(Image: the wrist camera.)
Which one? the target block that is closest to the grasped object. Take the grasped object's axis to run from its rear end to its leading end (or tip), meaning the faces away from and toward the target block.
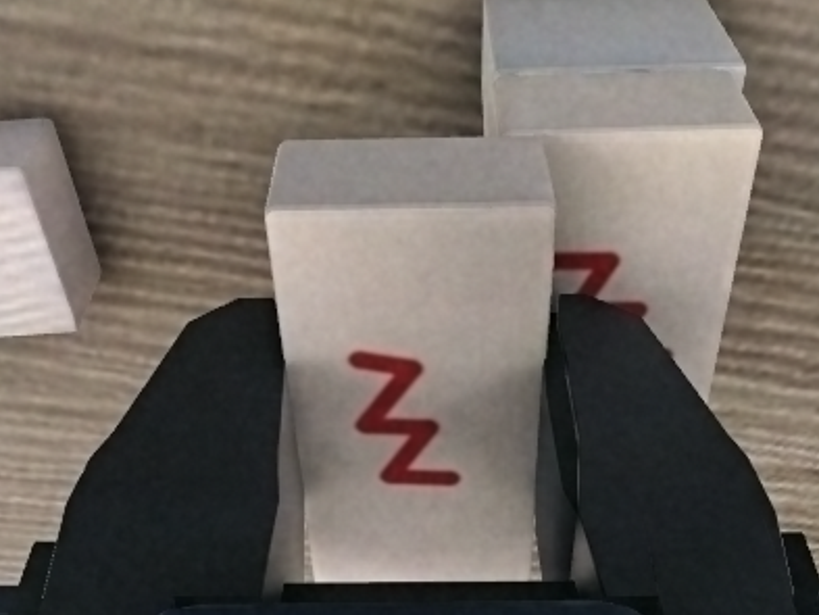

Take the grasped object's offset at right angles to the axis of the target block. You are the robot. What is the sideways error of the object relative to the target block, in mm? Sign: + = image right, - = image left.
-24.2 mm
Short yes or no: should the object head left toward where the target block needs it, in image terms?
No
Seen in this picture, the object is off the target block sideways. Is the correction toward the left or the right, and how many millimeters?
Toward the right, 24.2 mm
